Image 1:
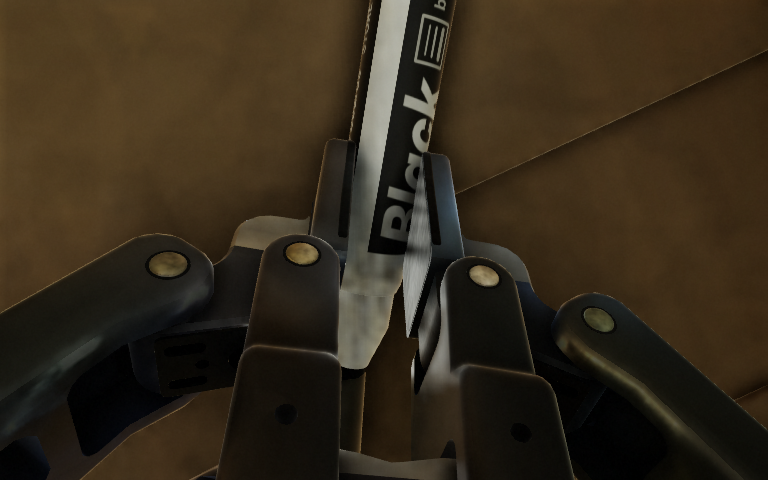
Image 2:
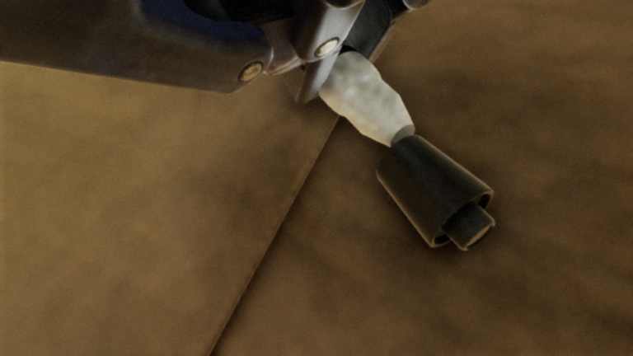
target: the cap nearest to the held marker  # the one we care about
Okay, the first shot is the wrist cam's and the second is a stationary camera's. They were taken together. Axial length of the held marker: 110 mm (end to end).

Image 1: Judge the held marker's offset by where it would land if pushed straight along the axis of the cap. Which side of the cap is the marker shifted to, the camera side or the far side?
The camera side, 2.8 mm.

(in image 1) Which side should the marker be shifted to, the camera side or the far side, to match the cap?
The far side, 2.8 mm.

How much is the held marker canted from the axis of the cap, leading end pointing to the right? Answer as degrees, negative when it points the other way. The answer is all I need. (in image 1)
-0.9

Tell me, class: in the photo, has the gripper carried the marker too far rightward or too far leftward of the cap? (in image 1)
It has carried it too far rightward.

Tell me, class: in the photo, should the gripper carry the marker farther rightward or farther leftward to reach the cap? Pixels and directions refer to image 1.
It should carry it farther leftward.
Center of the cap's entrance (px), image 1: [334, 367]
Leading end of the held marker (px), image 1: [351, 361]
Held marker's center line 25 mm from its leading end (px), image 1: [368, 260]
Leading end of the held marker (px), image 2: [402, 136]
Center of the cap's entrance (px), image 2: [399, 158]
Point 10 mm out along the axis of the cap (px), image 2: [376, 135]
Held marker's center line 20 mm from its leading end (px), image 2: [358, 93]
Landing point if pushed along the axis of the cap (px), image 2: [410, 144]
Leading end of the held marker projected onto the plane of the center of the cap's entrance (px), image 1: [349, 374]
